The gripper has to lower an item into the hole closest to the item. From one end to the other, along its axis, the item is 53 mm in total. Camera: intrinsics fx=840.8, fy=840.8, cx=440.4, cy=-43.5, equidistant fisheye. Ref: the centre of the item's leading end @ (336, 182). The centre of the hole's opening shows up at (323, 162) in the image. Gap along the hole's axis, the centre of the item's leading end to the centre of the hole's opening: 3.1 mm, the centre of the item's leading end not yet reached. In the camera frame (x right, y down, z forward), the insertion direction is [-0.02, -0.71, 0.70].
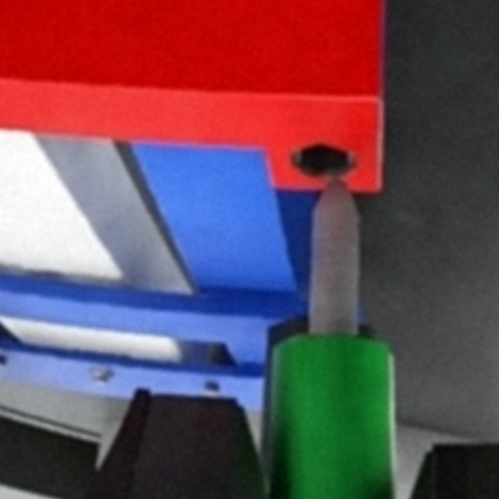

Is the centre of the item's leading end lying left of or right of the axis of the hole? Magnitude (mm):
right, 2 mm

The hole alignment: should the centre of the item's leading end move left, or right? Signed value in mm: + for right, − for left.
-2
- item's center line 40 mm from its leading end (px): (333, 471)
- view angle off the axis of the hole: 60°
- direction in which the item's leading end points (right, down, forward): [-0.04, -0.72, 0.69]
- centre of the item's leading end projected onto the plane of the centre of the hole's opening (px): (337, 163)
